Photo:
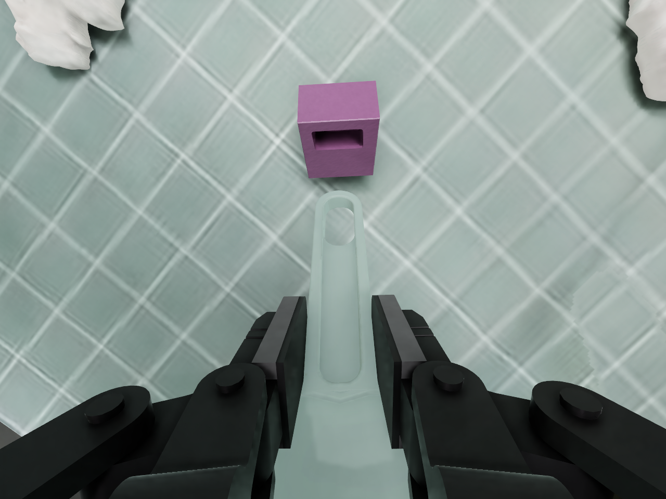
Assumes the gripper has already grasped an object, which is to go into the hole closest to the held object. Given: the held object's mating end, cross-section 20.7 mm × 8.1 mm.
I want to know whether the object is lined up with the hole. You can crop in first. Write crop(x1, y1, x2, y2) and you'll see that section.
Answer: crop(230, 70, 540, 380)
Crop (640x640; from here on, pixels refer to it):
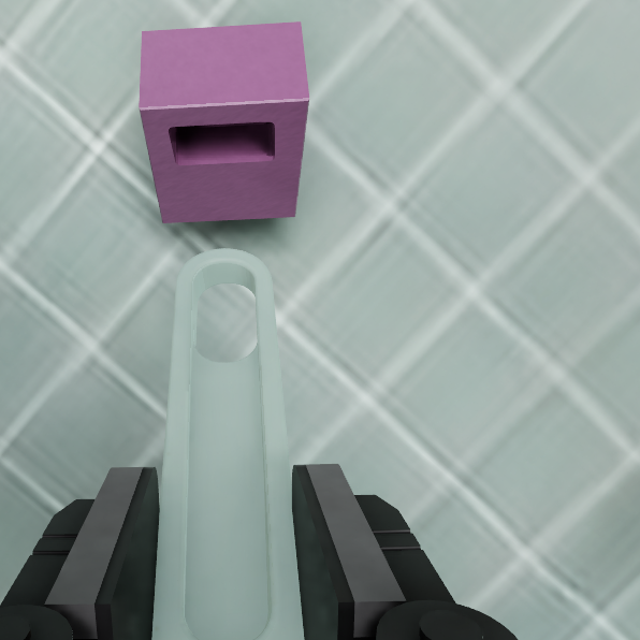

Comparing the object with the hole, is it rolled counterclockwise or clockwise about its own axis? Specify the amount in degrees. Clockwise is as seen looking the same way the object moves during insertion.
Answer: 1° clockwise

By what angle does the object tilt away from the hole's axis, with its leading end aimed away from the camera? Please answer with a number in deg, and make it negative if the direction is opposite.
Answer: 10

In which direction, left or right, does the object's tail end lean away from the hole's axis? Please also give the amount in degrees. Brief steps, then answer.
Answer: Leading end at (226, 258)
50 mm back along its center line: (227, 464)
If it were straight, that would be at (233, 480)
The difference has a component of 5.8 px left
At about 5.46 px/mm, that's 5.8 / 5.46 = 1.1 mm
Its tail end leans asin(1.1 / 50) = 1° that way, so its leading end points right
Answer: 1° left

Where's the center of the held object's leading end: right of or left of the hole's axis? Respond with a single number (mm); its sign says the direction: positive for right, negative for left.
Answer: -0.2

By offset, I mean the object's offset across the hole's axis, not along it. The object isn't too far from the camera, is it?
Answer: Yes, it is.

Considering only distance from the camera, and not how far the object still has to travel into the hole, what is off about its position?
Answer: It is too far from the camera

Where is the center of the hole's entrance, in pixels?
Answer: (223, 144)

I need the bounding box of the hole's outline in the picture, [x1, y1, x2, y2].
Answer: [168, 121, 276, 165]

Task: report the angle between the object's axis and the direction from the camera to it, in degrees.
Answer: 46

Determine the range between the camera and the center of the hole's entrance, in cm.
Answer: 15.4 cm

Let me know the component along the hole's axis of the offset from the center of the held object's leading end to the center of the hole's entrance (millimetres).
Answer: 30.6

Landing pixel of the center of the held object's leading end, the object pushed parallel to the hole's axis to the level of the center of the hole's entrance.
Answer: (222, 152)

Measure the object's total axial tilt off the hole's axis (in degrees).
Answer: 10
